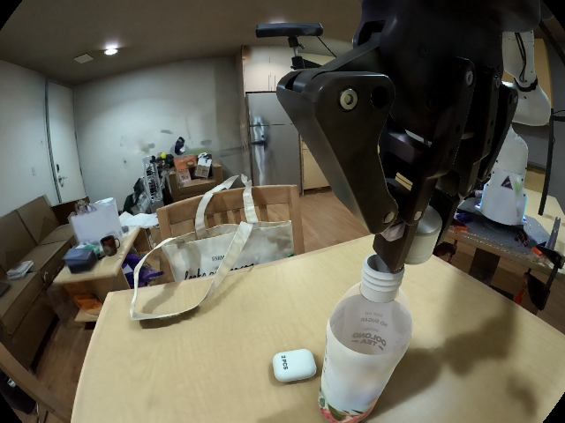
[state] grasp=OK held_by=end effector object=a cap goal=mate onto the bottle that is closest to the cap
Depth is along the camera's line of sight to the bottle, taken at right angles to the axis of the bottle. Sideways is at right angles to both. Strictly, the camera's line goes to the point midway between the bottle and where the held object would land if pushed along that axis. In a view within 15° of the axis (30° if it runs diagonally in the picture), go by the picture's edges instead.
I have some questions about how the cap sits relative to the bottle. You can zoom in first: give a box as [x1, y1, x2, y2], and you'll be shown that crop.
[360, 190, 480, 310]
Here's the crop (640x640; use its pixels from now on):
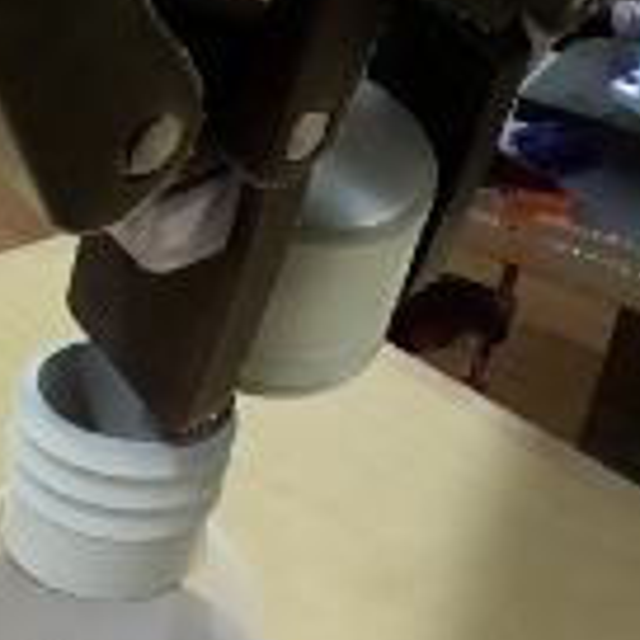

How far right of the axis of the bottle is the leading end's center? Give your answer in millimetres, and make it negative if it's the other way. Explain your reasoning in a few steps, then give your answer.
Leading end at (258, 293), bottle at (129, 386)
Gap along the axis ≈ 9.0 mm
Pushed straight on, it lands at (245, 359)
Its miss has a component of 108.4 px right
Scale that way ≈ 8.31 px/mm
Offset = 108.4 / 8.31 = 13.0 mm
So: 13.0

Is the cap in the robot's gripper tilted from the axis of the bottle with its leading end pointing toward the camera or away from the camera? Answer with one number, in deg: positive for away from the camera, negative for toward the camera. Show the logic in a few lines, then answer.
If it were straight, the cap would be seen about 63° from end-on
It's seen about 47° from end-on
Its top leans 63 - 47 = 16° toward the camera, so its leading end points away from the camera
So: 16

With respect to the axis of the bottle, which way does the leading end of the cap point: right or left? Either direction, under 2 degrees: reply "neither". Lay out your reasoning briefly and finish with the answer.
Leading end at (258, 293)
10 mm back along its center line: (277, 229)
If it were straight, that would be at (272, 214)
The difference has a component of 6.4 px right
At about 8.57 px/mm, that's 6.4 / 8.57 = 0.7 mm
Its top leans asin(0.7 / 10) = 4° that way, so its leading end points left
So: Left

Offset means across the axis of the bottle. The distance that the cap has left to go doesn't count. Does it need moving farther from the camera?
No.

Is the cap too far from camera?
Yes

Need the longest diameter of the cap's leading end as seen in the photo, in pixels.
265 px

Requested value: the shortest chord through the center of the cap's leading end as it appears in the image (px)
192 px

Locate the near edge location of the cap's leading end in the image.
(241, 396)

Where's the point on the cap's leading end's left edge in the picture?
(128, 264)

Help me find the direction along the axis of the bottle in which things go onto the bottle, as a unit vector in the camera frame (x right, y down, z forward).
[0.06, 0.94, 0.34]

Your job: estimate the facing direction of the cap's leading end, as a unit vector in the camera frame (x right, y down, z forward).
[0.14, 0.79, 0.60]

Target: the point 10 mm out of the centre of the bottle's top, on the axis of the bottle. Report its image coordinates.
(142, 309)
